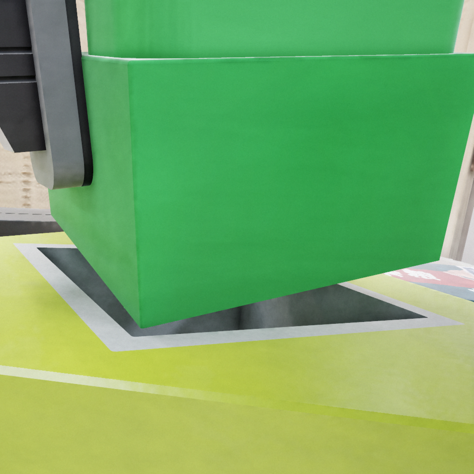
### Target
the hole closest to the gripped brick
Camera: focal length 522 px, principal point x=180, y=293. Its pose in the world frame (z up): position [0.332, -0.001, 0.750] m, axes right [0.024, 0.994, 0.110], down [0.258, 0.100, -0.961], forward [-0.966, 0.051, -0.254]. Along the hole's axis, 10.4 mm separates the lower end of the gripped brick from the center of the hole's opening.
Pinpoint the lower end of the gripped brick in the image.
x=222, y=234

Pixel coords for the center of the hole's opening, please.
x=211, y=278

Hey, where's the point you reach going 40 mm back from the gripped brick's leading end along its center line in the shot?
x=229, y=33

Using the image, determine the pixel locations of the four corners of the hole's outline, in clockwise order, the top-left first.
x=35, y=247, x=249, y=251, x=429, y=317, x=132, y=336

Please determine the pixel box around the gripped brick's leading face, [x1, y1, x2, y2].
[50, 185, 440, 329]

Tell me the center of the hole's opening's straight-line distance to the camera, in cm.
11.9 cm

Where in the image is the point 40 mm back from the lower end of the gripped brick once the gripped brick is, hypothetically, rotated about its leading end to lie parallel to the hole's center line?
x=248, y=39

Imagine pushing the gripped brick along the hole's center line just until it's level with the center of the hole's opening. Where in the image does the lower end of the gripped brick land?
x=216, y=279

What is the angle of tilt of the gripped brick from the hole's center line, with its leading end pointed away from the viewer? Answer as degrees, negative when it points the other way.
12

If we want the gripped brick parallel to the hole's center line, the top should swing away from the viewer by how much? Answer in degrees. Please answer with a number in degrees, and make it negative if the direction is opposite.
12

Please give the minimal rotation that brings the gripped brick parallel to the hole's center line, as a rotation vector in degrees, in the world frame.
[-7, -11, 0]

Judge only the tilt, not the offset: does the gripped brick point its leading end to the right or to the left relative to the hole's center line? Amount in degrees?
right, 5 deg

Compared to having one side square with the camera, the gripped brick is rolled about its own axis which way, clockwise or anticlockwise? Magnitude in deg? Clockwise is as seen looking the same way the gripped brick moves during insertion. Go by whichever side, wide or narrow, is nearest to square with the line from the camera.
anticlockwise, 30 deg

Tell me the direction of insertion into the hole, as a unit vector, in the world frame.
[0.00, 0.00, -1.00]

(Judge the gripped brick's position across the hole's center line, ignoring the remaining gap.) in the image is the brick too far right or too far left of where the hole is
too far right

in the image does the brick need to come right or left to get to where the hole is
left

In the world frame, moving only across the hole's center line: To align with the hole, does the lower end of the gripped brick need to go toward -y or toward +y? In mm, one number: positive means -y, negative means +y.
1.0

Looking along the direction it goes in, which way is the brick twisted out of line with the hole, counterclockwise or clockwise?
It's twisted 2° clockwise out of line.
